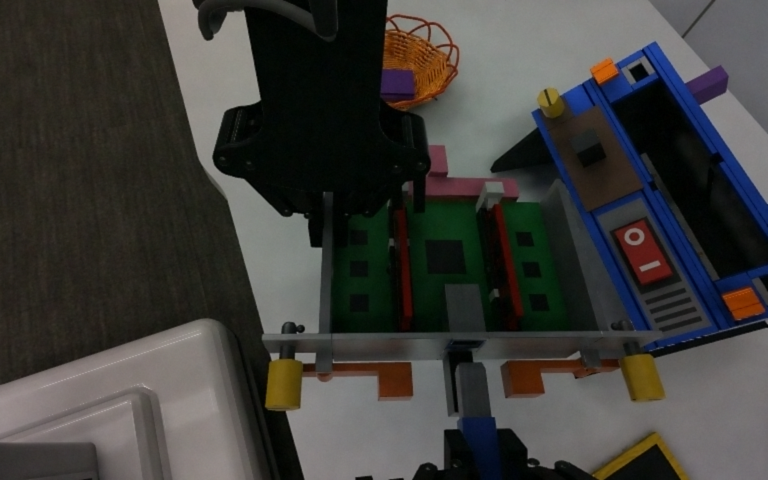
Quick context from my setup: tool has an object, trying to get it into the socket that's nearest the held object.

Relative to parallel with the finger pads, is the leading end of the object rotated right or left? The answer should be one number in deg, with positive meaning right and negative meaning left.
0
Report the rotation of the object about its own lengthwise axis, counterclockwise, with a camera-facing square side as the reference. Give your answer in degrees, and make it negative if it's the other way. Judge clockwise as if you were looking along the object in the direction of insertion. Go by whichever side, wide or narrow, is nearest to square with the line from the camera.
-14
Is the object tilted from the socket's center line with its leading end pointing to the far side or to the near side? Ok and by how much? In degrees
1 degree to the near side
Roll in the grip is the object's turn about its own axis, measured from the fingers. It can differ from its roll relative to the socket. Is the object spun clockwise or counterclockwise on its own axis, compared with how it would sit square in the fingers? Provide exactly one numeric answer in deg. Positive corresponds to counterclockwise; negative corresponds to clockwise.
-1
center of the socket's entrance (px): [465, 344]
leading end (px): [469, 364]
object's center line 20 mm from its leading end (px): [474, 411]
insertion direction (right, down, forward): [-0.03, -0.87, 0.50]
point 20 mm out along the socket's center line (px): [471, 389]
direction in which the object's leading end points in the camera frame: [-0.02, -0.88, 0.48]
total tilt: 1 degree
